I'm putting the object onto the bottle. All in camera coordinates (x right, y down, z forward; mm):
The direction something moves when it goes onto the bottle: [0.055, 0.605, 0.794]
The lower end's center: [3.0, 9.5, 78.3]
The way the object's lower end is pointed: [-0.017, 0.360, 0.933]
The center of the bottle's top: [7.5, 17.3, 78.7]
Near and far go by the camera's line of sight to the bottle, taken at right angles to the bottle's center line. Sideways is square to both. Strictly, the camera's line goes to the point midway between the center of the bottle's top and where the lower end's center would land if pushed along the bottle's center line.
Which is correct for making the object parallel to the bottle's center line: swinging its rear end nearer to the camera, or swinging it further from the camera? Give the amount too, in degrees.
Further, 16°

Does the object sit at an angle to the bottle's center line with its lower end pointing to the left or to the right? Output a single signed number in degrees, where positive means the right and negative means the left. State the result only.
-5

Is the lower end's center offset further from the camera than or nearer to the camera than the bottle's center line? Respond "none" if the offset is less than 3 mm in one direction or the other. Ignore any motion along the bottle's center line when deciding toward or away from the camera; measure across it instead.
Further

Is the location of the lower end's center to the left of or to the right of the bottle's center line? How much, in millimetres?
Left, 4.5 mm
